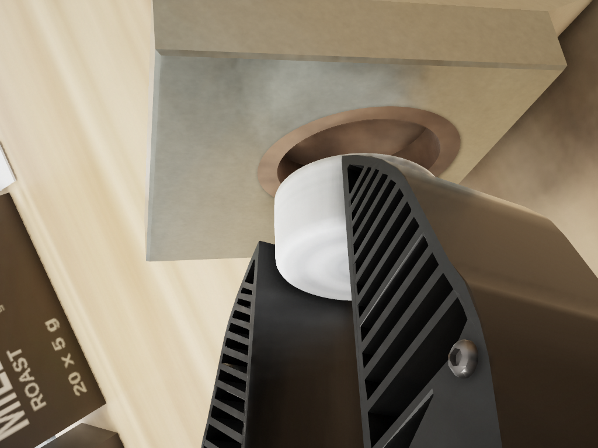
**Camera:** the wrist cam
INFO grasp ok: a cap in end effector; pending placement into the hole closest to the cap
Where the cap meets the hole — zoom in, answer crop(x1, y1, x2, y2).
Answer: crop(160, 0, 520, 360)
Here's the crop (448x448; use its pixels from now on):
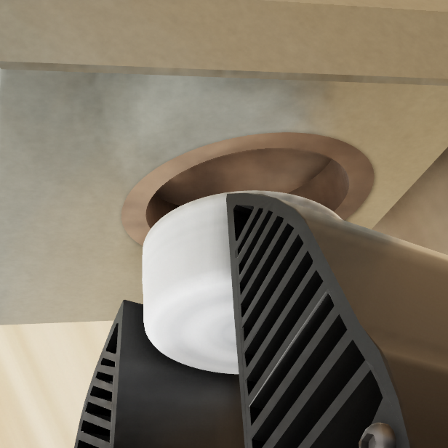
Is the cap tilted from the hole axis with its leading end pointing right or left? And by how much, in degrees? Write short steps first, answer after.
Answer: Leading end at (246, 253)
10 mm back along its center line: (249, 311)
If it were straight, that would be at (258, 314)
The difference has a component of 8.0 px left
At about 6.97 px/mm, that's 8.0 / 6.97 = 1.1 mm
Its tail end leans asin(1.1 / 10) = 6° that way, so its leading end points right
So: 6° right
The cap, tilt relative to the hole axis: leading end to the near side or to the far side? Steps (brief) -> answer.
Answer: Leading end at (246, 253)
10 mm back along its center line: (249, 311)
If it were straight, that would be at (258, 314)
The difference has a component of 3.7 px to the near side
At about 2.38 px/mm, that's 3.7 / 2.38 = 1.6 mm
Its tail end leans asin(1.6 / 10) = 9° that way, so its leading end points to the far side
So: far side
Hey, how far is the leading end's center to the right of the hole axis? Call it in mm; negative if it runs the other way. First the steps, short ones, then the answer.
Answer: Leading end at (246, 253), hole at (247, 204)
Gap along the axis ≈ 9.2 mm
Pushed straight in, it lands at (237, 199)
Its miss has a component of 9.1 px left
Scale that way ≈ 6.47 px/mm
Offset = 9.1 / 6.47 = 1.4 mm
So: -1.4
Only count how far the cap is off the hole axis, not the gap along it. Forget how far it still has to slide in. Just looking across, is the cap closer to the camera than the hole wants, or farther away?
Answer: closer
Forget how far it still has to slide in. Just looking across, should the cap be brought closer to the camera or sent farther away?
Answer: farther away
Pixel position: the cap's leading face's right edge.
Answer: (353, 243)
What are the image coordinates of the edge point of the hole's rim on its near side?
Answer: (238, 152)
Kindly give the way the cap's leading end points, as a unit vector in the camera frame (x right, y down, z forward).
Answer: [0.01, -0.86, 0.52]
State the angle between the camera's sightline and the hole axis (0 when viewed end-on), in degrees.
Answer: 62
